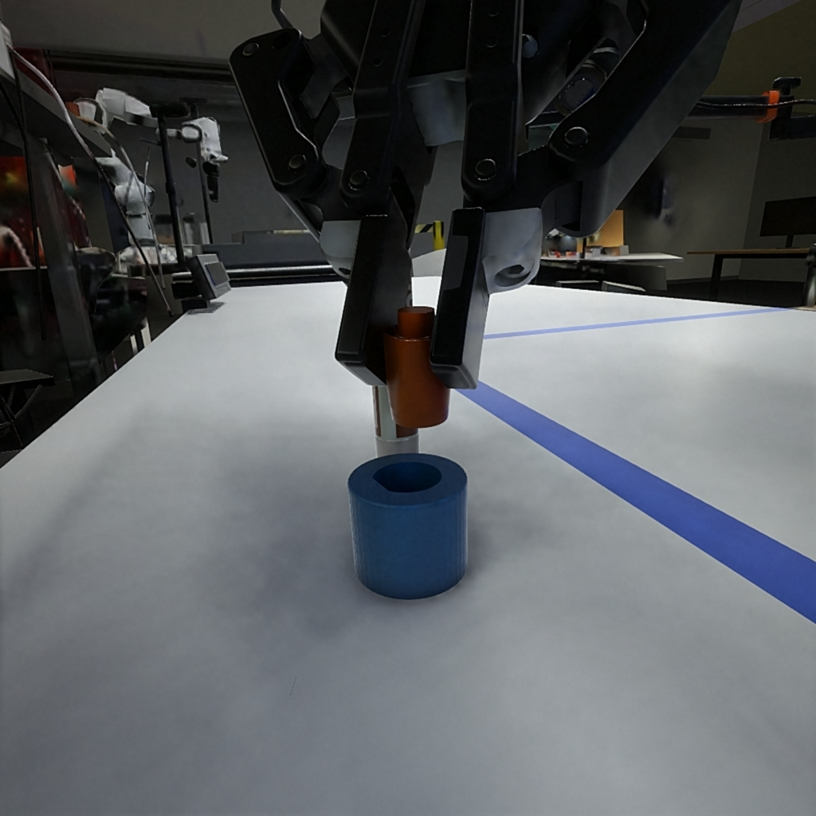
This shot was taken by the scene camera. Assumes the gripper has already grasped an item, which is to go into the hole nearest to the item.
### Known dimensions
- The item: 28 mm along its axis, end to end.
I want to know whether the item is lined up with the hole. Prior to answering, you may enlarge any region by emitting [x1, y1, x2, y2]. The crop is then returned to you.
[260, 270, 550, 560]
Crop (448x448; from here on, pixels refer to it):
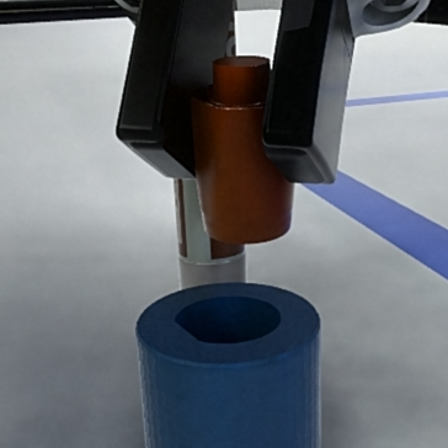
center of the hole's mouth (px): (227, 318)
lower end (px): (247, 226)
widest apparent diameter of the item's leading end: 88 px
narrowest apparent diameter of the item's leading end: 36 px
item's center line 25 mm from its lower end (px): (242, 81)
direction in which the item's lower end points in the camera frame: [0.04, 0.92, 0.39]
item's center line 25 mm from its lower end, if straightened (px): (242, 79)
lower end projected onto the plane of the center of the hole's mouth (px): (250, 317)

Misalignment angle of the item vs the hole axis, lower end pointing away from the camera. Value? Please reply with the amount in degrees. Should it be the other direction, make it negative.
+5

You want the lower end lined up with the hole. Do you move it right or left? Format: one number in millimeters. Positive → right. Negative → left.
-4
